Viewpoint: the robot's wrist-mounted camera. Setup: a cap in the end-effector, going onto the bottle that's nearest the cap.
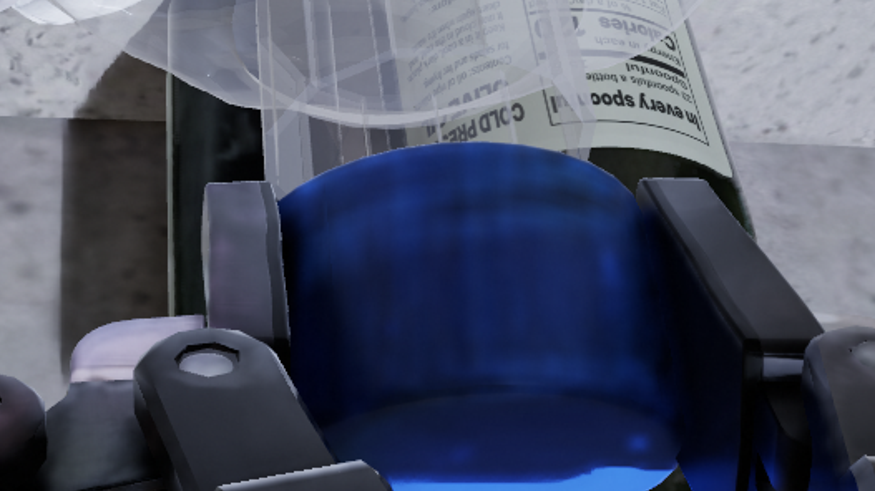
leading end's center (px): [443, 237]
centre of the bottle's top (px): [427, 155]
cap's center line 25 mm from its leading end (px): [469, 459]
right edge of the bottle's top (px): [598, 131]
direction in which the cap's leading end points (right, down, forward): [-0.01, -0.83, 0.56]
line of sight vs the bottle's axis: 53 degrees
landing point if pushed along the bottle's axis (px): [435, 183]
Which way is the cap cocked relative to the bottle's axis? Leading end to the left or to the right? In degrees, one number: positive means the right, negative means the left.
2
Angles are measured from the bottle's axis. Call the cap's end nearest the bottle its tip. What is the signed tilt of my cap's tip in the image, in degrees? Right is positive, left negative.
2°
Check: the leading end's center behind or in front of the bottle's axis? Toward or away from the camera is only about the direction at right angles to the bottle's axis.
behind
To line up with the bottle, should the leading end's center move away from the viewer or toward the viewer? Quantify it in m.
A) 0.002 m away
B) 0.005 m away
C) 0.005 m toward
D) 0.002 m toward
C
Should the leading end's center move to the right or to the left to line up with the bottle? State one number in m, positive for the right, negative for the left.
0.000
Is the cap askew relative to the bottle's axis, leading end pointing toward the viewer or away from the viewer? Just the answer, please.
toward
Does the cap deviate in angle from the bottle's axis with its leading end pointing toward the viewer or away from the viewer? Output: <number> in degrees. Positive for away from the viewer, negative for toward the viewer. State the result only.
-7
